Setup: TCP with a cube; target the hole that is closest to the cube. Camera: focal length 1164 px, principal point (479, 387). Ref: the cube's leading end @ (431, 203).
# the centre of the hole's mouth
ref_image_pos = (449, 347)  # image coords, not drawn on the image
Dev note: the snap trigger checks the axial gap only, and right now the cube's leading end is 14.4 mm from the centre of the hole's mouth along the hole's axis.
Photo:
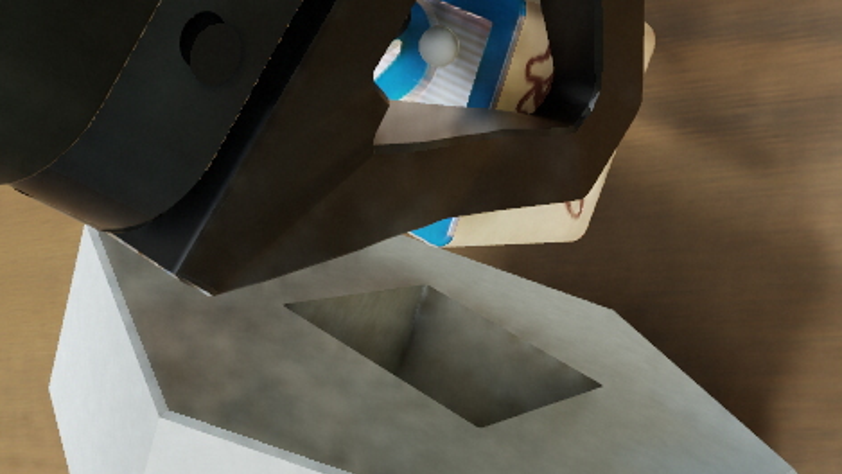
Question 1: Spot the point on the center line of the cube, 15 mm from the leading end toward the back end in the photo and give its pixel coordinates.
(466, 92)

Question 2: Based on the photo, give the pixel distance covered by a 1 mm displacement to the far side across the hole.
2.7

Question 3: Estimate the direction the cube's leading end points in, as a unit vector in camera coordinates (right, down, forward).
[-0.31, 0.87, 0.37]

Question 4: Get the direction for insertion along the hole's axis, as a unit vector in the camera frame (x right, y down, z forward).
[-0.33, 0.87, 0.37]

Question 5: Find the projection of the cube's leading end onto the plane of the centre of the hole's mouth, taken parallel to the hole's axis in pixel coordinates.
(397, 302)

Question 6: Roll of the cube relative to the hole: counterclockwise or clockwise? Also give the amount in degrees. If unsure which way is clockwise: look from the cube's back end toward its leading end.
clockwise, 4 degrees

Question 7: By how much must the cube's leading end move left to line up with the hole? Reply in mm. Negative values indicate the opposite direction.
-8.4

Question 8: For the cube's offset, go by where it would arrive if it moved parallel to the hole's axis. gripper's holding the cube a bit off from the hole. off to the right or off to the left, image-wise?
to the left

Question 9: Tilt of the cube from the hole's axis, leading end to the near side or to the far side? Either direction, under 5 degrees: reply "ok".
ok

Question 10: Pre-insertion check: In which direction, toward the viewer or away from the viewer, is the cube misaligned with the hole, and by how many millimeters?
Away from the viewer, 9.5 mm

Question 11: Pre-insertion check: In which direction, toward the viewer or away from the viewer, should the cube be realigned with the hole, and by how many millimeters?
Toward the viewer, 9.5 mm
